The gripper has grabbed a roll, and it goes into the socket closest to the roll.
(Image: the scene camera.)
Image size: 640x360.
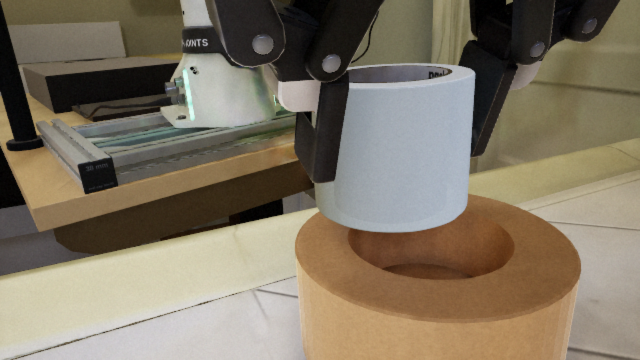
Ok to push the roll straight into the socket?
No. Shift the roll 14.3 mm right and 10.4 mm towards the camera. Then push it straight in.
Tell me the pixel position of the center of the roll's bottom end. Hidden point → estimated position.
(389, 198)
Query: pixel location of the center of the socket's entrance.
(427, 235)
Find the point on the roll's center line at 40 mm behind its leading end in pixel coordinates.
(388, 95)
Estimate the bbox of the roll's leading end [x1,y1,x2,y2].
[316, 173, 466, 233]
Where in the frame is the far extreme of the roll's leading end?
(392, 173)
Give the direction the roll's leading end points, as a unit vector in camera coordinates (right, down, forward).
[0.06, 0.93, 0.36]
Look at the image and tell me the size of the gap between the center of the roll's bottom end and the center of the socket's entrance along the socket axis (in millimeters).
9.9 mm
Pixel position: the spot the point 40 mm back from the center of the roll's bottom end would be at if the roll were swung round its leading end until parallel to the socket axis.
(390, 94)
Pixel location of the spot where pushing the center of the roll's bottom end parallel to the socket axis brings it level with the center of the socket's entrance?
(389, 222)
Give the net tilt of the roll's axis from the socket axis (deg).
2 degrees
